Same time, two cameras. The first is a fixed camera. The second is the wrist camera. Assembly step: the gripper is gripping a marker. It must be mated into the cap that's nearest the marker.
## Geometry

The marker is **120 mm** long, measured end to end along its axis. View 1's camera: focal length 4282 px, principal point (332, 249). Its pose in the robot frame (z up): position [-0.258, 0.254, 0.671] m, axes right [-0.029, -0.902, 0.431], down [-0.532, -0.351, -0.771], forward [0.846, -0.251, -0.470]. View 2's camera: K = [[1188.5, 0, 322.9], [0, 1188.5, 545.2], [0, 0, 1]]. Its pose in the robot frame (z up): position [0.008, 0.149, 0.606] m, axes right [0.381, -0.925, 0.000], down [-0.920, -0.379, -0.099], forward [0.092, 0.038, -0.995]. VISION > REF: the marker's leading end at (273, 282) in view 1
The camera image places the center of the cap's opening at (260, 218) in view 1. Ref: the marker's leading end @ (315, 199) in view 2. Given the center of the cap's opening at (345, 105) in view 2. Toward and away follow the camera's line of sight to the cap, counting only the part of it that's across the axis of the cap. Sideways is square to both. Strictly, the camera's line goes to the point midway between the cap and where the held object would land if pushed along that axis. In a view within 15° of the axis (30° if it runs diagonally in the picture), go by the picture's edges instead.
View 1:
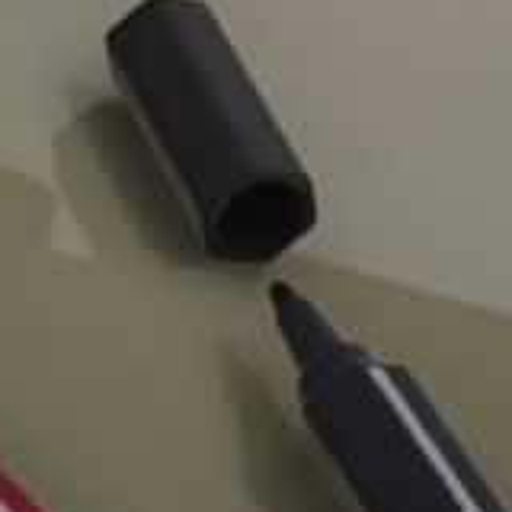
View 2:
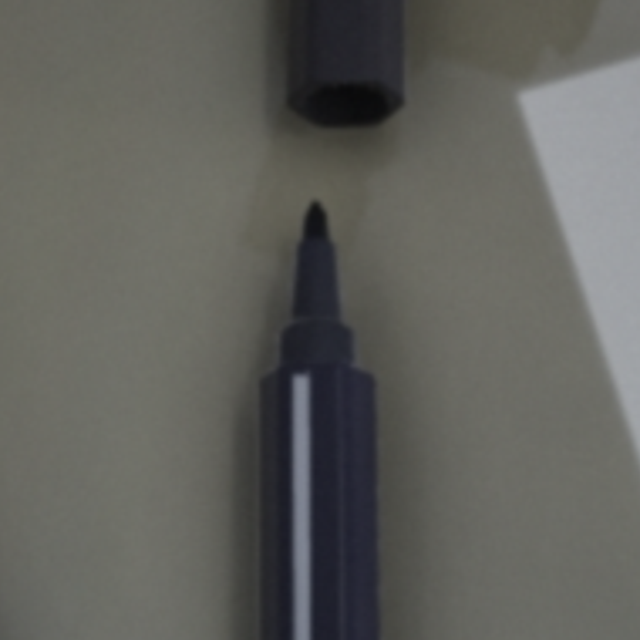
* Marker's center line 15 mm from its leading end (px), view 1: (344, 388)
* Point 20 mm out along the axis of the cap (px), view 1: (346, 366)
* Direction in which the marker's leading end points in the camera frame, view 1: [-0.40, -0.58, 0.71]
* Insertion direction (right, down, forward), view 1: [-0.37, -0.63, 0.69]
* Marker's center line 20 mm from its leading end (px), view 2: (317, 401)
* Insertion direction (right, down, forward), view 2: [0.00, -1.00, 0.10]
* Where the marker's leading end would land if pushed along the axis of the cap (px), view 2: (315, 104)
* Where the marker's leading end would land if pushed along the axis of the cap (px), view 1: (233, 212)
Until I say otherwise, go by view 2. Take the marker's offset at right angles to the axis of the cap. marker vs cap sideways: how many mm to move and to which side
3 mm, right
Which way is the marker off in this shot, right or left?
It's off to the left.
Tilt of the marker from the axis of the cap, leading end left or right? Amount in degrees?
0.7 deg left
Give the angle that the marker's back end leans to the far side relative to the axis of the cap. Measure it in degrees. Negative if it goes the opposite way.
-3.5
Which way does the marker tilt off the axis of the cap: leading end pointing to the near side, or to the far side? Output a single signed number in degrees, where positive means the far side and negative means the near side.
3.5
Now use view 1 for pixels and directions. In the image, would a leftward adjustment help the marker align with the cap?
No
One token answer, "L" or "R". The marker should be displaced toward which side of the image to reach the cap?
R
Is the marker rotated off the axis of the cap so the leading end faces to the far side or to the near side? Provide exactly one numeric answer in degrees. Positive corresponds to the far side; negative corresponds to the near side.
1.7
